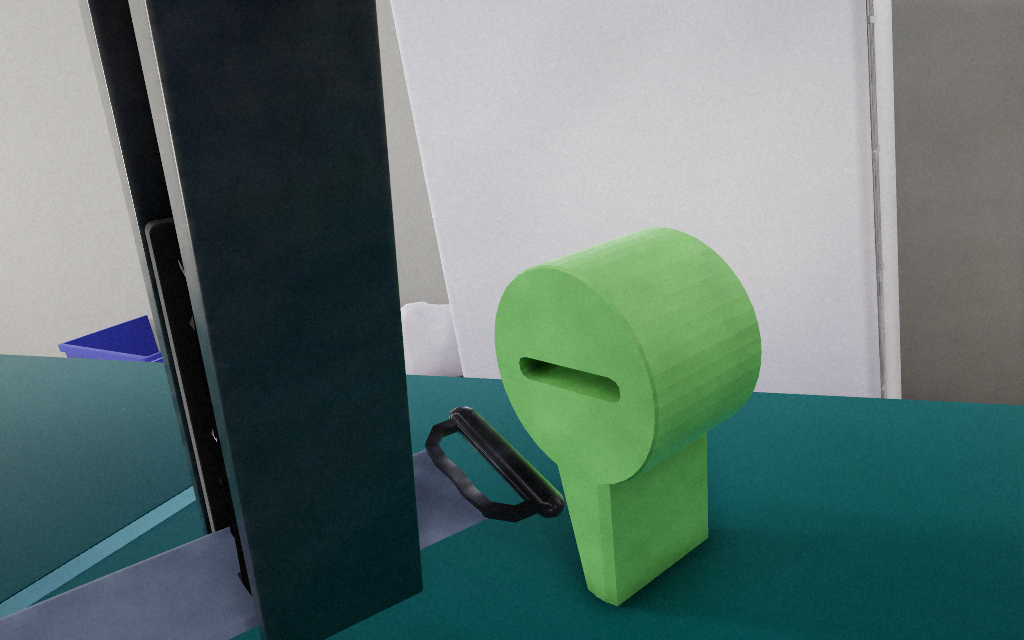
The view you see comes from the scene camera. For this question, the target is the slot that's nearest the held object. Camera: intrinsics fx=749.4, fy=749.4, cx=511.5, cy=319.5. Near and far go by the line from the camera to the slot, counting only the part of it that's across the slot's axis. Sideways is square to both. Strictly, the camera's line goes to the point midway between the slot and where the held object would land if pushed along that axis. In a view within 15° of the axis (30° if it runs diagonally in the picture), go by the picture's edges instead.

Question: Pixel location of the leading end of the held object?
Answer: [515, 453]
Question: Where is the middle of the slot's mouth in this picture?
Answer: [566, 378]
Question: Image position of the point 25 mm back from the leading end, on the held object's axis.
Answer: [378, 519]
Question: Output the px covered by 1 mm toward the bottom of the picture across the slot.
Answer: 5.2
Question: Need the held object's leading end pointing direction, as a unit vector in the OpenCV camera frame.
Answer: [0.79, -0.28, 0.55]
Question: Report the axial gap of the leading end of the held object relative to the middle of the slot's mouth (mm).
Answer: 25
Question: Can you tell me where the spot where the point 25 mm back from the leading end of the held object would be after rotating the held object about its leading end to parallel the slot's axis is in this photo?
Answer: [382, 523]
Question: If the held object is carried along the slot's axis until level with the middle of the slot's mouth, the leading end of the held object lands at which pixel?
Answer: [619, 397]
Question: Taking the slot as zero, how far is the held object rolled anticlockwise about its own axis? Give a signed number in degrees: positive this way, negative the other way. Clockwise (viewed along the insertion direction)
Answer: -23
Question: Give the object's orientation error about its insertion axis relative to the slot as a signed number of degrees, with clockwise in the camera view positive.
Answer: 23°
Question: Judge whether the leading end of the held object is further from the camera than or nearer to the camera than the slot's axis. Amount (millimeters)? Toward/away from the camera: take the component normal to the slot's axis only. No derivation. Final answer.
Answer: 12 mm nearer
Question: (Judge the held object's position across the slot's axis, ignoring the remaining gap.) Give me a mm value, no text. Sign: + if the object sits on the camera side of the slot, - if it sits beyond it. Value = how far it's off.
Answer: 12
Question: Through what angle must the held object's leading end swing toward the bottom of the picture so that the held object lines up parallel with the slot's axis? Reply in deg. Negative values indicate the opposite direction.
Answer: -2
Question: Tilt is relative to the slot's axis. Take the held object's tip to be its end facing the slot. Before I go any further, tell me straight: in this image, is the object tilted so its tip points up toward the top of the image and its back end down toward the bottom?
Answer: No
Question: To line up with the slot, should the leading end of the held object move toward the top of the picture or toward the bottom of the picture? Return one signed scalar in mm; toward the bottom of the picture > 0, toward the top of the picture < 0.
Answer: -8
